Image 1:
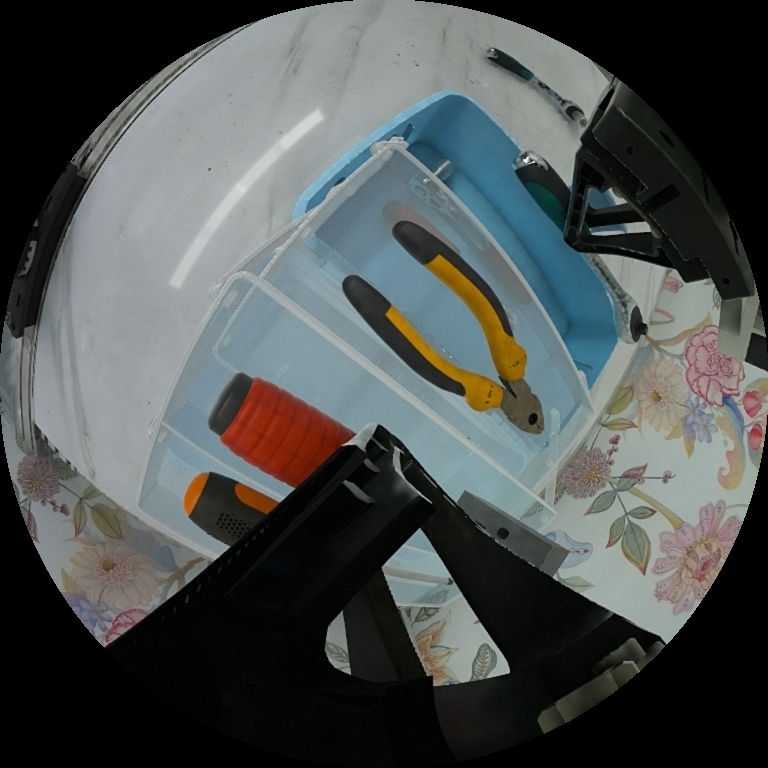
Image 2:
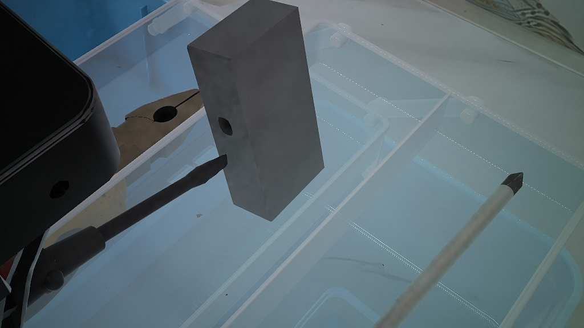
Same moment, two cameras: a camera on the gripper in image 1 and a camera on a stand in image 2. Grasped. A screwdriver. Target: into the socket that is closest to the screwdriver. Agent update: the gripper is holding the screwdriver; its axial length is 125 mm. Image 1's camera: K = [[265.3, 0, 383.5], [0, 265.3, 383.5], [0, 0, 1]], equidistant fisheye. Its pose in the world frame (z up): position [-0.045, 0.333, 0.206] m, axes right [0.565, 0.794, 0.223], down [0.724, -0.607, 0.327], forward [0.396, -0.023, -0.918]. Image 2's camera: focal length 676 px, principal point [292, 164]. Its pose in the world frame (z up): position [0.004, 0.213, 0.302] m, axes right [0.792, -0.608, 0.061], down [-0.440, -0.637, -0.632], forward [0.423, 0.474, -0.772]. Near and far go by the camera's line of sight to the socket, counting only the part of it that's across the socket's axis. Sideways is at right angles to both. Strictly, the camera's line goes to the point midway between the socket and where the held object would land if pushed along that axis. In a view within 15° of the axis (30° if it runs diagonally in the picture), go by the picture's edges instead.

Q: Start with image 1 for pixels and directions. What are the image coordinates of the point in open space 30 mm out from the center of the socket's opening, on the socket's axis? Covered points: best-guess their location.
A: [469, 521]

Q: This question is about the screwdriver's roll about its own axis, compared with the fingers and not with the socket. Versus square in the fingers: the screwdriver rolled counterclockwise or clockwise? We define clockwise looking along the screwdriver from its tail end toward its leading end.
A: counterclockwise

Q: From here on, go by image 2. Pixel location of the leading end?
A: [226, 159]

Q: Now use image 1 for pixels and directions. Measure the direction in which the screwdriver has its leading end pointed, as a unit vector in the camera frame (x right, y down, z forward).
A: [0.65, 0.54, 0.53]

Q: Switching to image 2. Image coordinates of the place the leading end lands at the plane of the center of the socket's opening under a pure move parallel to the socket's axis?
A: [236, 150]

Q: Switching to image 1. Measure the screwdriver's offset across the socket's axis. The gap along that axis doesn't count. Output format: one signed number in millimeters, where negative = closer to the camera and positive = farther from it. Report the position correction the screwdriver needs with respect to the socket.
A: -9

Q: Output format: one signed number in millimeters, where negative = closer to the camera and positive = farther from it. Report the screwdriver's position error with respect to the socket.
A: 9

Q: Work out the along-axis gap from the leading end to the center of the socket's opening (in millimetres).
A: 5 mm

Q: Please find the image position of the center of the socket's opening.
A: [502, 533]

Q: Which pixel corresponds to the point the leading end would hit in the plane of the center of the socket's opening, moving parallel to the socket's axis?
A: [488, 528]

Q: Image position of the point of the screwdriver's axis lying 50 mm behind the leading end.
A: [431, 507]

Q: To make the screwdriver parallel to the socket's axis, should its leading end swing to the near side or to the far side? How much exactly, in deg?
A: near side, 11°

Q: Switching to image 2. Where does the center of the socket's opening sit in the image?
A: [225, 126]

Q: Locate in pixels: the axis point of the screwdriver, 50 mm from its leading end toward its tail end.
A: [93, 239]

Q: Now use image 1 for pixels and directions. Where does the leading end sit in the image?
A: [483, 526]
